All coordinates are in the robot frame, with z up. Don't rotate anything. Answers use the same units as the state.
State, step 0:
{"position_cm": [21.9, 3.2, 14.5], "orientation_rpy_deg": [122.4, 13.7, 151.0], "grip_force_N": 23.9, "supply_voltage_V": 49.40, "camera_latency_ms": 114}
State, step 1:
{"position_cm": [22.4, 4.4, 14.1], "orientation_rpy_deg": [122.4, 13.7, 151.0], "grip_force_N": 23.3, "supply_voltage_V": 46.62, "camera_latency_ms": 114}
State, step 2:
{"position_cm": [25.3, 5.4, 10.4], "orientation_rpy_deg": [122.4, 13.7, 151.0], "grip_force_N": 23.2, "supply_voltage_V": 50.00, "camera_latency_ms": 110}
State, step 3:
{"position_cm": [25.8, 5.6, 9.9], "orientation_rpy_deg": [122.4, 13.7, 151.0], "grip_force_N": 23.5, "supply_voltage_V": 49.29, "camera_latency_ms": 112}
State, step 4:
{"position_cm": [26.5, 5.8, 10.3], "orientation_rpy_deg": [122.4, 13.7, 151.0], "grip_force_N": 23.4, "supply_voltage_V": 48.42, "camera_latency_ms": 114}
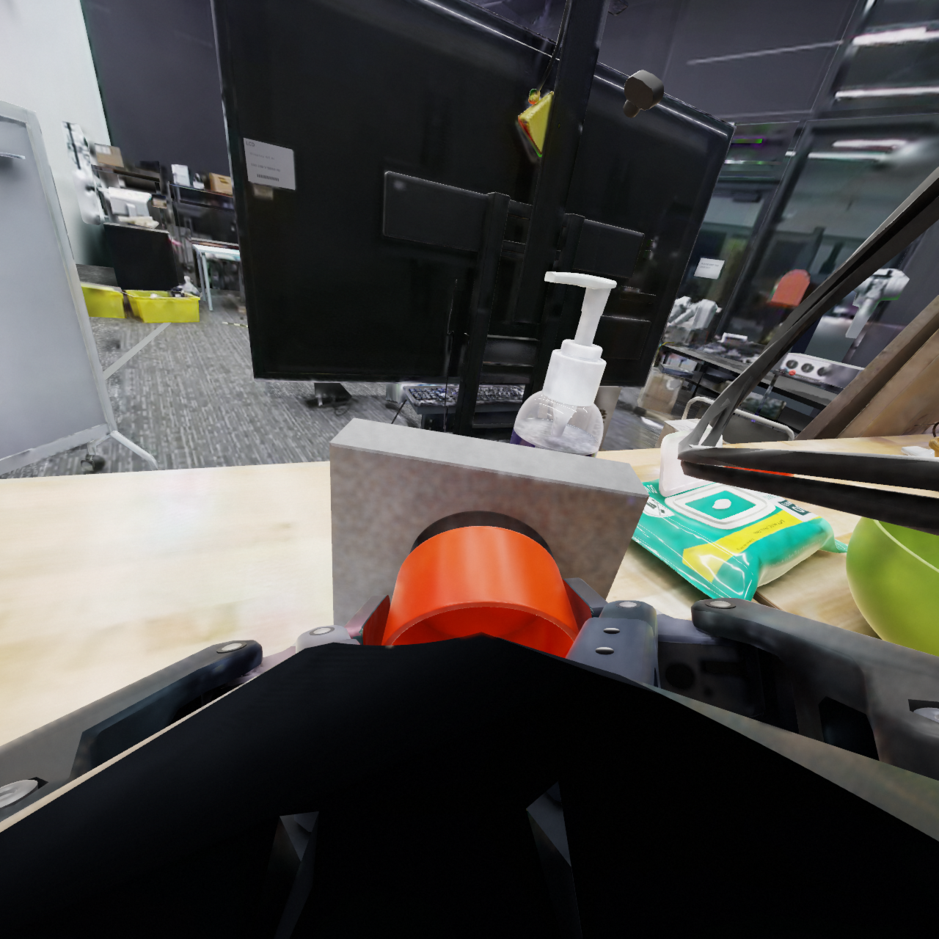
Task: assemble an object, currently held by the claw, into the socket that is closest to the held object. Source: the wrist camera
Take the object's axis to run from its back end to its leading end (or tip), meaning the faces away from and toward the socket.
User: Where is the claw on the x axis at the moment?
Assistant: 26.5
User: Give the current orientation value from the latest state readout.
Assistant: [122.4, 13.7, 151.0]
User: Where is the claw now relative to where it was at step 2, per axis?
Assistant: [1.2, 0.4, -0.1]
